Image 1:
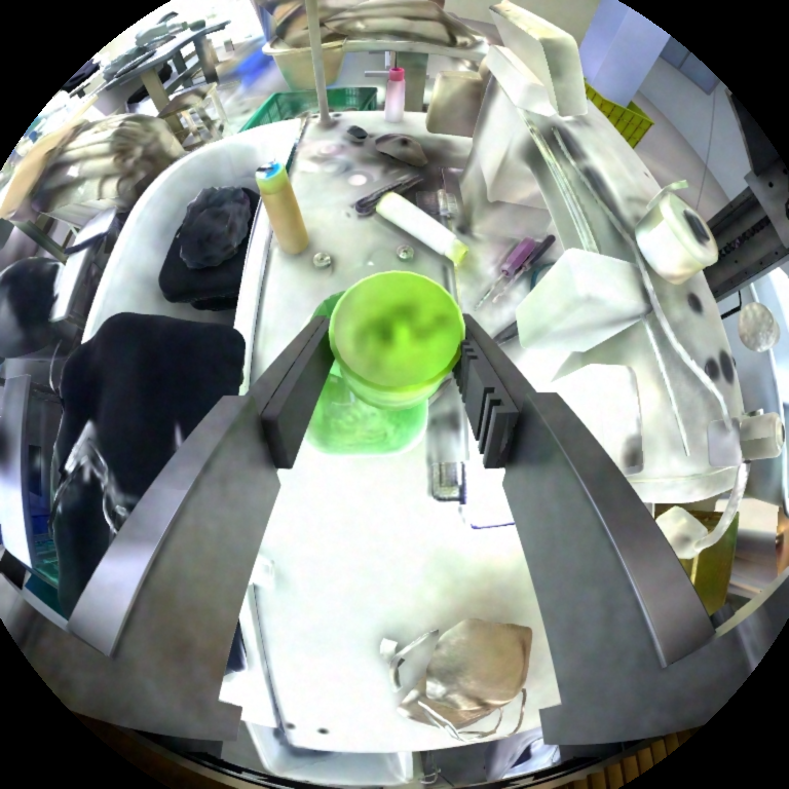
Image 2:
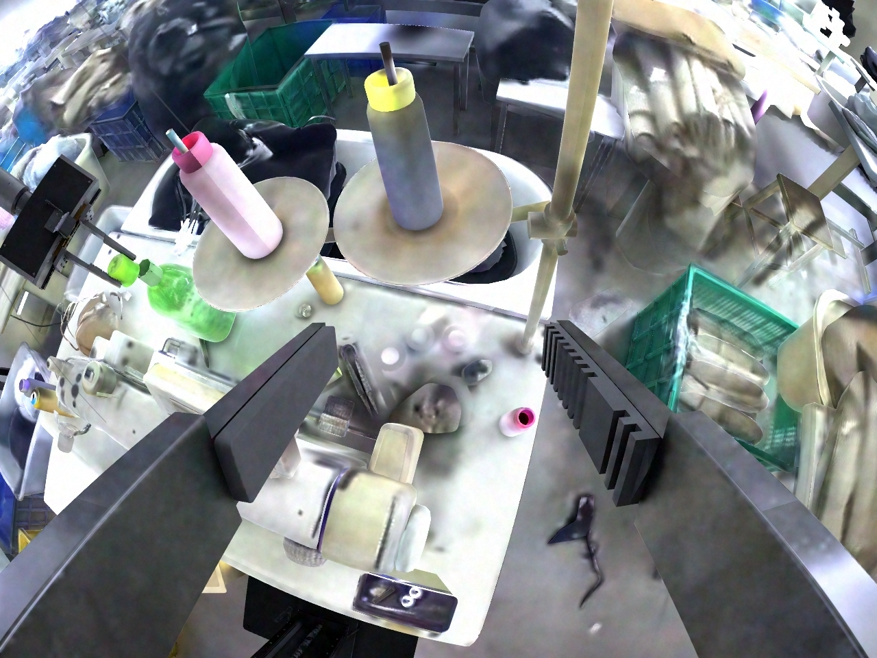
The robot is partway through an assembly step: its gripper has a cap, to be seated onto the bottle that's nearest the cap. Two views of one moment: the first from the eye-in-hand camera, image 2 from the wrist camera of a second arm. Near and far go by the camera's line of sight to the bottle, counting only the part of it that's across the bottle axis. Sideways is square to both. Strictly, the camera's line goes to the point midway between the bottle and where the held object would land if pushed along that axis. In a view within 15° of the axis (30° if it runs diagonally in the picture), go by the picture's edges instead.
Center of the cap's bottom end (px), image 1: [392, 357]
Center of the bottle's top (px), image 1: [348, 323]
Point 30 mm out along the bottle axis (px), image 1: [339, 279]
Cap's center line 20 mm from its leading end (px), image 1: [391, 337]
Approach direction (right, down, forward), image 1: [-0.05, 0.20, 0.98]
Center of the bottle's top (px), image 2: [143, 267]
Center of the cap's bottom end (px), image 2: [130, 275]
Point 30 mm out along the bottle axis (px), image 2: [129, 257]
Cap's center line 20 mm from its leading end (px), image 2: [122, 267]
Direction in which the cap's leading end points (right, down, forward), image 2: [0.03, 0.39, 0.92]
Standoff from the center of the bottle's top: 3.9 mm
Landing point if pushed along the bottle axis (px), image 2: [132, 276]
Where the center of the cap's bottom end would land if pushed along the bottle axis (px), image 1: [392, 360]
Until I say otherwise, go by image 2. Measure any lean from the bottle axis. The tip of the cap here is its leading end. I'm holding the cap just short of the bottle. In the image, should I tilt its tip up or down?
Up
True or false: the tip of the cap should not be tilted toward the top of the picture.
False
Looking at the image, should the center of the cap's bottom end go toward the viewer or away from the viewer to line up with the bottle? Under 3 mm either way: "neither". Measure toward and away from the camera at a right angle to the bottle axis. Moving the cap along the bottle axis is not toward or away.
Toward
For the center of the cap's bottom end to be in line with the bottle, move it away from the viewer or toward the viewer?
Toward
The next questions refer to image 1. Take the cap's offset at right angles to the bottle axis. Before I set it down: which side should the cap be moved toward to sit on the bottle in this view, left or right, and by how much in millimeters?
Left, 14.7 millimeters
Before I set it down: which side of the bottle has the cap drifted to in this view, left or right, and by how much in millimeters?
Right, 14.7 millimeters
